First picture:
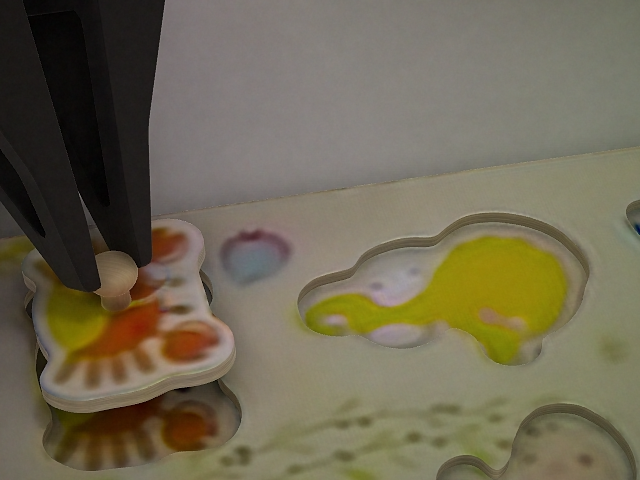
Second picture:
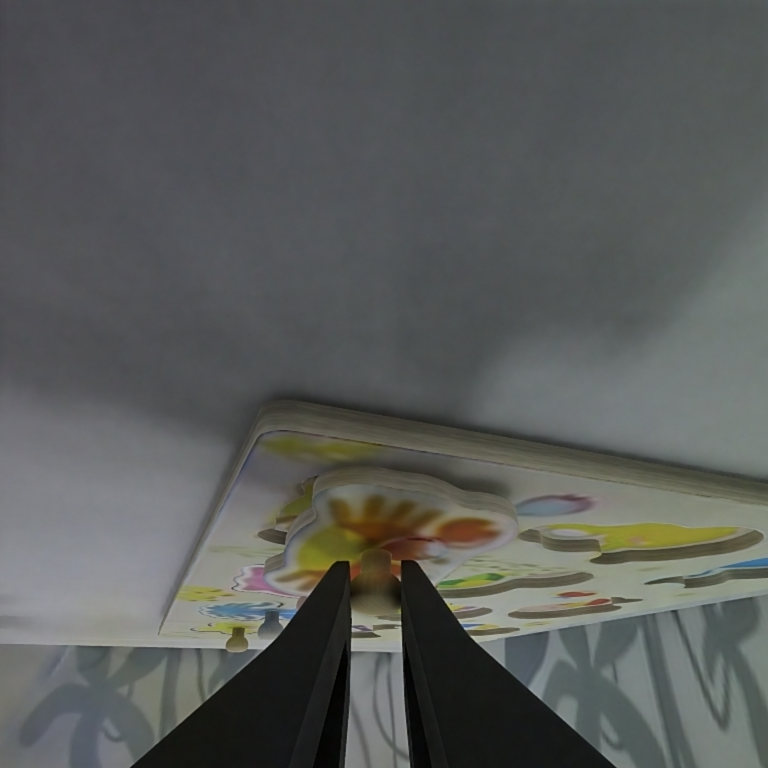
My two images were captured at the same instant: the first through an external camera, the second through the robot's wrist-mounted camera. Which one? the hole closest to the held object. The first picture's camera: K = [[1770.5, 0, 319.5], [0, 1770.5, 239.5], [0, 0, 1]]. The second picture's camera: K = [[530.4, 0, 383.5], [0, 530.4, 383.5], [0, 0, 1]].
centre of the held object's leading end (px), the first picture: [127, 315]
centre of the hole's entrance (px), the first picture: [131, 358]
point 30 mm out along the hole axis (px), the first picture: [127, 270]
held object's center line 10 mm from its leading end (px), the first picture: [121, 281]
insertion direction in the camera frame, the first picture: [-0.05, 0.68, 0.74]
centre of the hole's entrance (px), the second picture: [368, 521]
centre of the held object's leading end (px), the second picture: [382, 542]
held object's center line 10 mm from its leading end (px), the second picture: [381, 587]
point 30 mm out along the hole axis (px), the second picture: [367, 662]
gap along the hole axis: 6.6 mm
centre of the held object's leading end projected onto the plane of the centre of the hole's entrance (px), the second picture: [381, 513]
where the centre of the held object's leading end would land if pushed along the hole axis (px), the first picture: [127, 333]
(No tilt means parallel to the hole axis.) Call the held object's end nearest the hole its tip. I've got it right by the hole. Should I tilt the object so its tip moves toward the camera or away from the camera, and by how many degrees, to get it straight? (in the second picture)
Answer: Tip toward the camera, 11°
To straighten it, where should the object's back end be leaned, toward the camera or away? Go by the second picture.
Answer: It should be leaned away from the camera.
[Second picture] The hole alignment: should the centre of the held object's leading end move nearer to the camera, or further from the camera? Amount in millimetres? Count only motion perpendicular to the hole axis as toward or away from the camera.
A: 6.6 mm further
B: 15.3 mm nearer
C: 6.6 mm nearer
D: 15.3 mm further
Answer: A
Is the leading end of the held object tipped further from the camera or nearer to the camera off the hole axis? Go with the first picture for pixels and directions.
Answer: nearer
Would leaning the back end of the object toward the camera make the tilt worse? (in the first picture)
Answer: No
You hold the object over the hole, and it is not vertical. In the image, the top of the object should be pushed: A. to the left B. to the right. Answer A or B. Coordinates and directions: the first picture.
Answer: B
